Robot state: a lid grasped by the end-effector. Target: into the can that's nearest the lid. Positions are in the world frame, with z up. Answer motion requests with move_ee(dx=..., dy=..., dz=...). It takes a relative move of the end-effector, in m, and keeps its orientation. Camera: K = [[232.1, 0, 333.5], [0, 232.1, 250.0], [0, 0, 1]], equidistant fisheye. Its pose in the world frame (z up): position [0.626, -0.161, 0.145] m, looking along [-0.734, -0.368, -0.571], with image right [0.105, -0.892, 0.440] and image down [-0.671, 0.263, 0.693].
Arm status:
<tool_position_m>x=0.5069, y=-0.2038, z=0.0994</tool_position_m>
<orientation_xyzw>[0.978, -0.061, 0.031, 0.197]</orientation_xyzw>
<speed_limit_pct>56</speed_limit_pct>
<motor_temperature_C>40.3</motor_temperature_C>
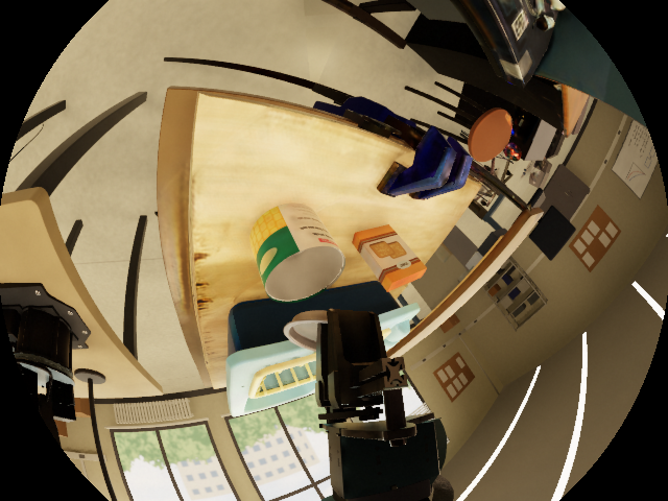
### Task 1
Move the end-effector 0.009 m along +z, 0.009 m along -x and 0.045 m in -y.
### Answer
move_ee(dx=-0.0090, dy=-0.0450, dz=0.0090)
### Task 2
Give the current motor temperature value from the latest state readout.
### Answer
40.3 C
